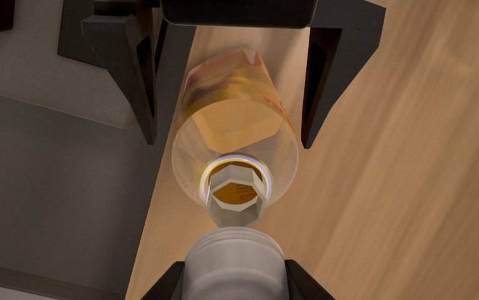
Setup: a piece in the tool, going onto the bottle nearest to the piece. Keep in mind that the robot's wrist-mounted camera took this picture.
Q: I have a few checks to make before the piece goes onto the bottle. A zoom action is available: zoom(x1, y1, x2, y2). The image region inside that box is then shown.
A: zoom(150, 110, 340, 300)
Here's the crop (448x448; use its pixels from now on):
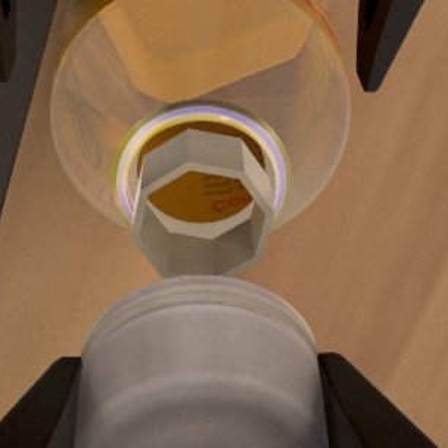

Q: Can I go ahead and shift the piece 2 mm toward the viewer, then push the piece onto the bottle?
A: Not yet. That move goes the wrong way. Tilt the piece's rear end 5.3° toward the viewer, pivoting on its leading end. Shift the piece 2 mm away from the viewer. Then push it straight on.

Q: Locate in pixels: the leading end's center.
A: (199, 368)

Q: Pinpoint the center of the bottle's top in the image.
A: (202, 226)

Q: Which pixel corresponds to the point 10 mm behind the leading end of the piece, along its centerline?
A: (201, 432)

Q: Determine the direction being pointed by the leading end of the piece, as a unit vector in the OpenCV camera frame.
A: [-0.03, -0.48, 0.88]

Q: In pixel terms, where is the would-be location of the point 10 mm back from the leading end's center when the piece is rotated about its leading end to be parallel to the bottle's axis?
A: (200, 426)

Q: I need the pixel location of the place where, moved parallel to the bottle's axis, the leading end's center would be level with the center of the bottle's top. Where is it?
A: (197, 214)
